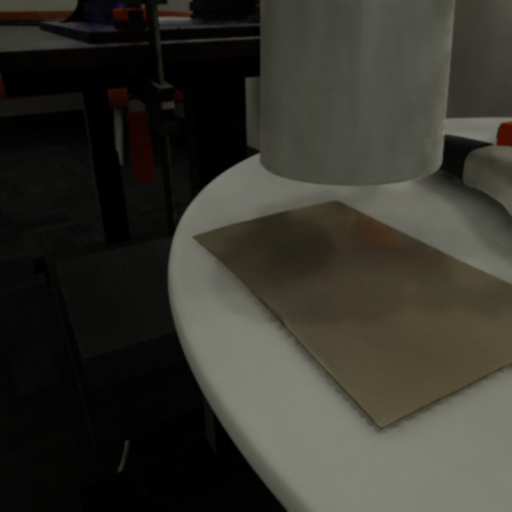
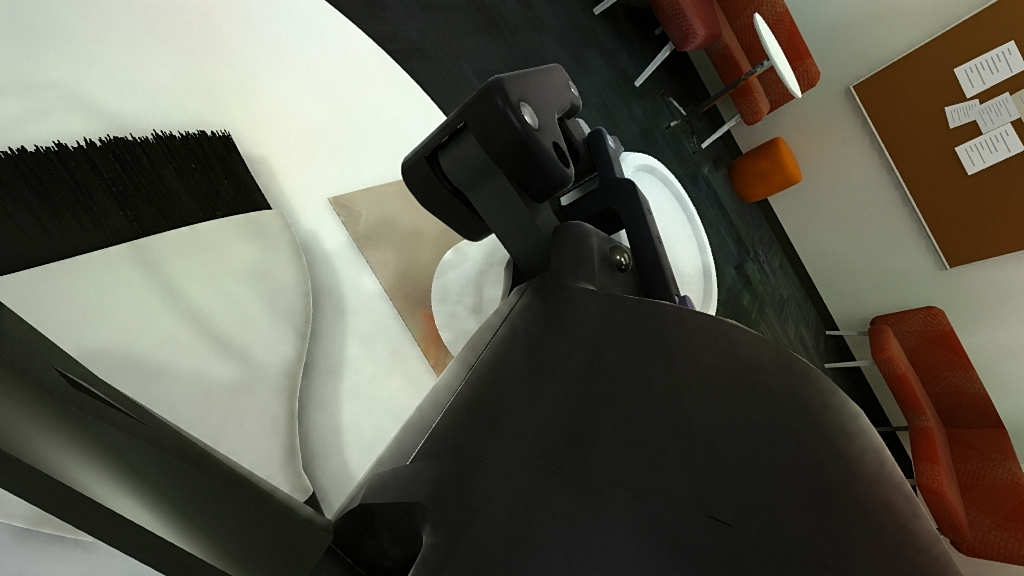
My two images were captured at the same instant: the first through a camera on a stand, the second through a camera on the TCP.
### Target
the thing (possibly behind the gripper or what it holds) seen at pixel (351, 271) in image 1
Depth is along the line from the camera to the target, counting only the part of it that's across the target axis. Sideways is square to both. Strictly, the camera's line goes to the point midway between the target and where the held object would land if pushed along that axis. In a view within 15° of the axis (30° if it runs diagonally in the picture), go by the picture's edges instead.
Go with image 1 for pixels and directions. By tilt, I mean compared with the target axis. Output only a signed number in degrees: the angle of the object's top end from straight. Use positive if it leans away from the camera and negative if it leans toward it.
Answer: 3

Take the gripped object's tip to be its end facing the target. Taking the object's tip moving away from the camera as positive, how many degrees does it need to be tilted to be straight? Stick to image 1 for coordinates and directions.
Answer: 3°

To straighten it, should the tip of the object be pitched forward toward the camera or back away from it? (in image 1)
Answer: The tip should be pitched back away from the camera.

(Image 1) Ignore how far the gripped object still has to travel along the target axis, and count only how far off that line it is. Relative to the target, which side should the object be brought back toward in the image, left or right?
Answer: Right

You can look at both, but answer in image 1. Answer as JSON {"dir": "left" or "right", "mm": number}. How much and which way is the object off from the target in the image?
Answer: {"dir": "left", "mm": 6.5}

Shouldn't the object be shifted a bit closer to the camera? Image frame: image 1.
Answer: Yes

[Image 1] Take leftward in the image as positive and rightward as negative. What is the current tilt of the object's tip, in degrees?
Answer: -2°
